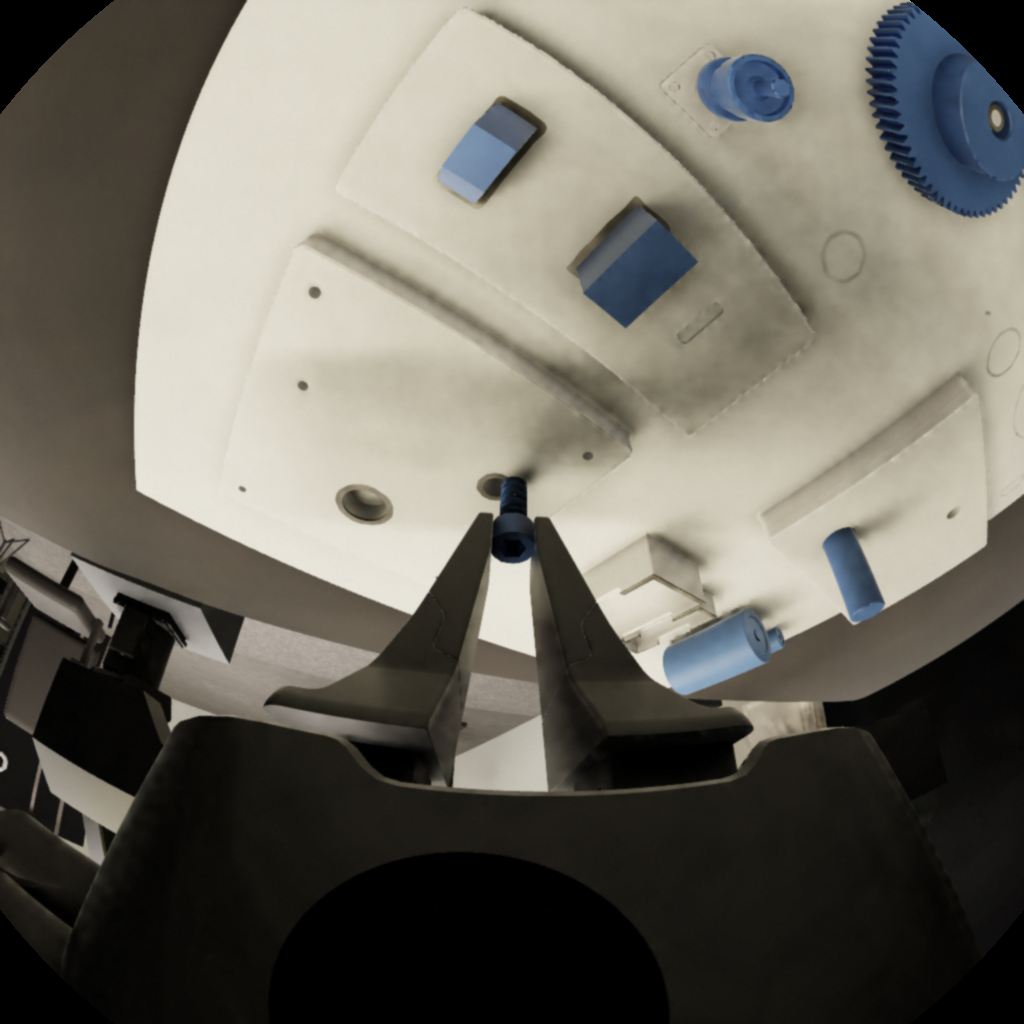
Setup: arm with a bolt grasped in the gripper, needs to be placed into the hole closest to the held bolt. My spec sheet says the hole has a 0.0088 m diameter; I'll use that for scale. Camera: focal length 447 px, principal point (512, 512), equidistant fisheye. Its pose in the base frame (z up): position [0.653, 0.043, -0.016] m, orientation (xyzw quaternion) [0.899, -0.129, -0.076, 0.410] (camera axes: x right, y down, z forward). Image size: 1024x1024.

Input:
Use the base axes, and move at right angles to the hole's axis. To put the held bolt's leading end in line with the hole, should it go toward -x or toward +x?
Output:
-x
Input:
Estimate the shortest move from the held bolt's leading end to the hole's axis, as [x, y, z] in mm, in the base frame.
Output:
[-6.3, -0.4, 0.0]
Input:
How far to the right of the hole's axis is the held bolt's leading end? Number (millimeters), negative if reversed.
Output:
5.8
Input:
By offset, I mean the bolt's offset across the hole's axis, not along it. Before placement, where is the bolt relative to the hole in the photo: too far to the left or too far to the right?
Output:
It's too far to the right.
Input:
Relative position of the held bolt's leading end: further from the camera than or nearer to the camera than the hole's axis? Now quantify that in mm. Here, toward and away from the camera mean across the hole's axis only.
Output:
nearer, 2.5 mm
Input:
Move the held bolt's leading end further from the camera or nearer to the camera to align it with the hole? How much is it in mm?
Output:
further, 2.5 mm
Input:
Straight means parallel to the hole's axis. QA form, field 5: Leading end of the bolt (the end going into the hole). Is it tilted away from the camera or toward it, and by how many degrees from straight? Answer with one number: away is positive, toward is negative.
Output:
8°
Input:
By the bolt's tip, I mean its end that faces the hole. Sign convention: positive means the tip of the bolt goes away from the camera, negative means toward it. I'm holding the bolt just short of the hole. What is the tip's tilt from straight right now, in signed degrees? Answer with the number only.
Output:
8
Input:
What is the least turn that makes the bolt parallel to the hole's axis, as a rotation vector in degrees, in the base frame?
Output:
[8, -3, 0]
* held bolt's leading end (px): (514, 485)
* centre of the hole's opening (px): (496, 487)
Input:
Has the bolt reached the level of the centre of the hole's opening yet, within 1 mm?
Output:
yes
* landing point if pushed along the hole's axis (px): (514, 483)
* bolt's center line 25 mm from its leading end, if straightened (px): (511, 548)
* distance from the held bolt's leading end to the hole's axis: 6.3 mm
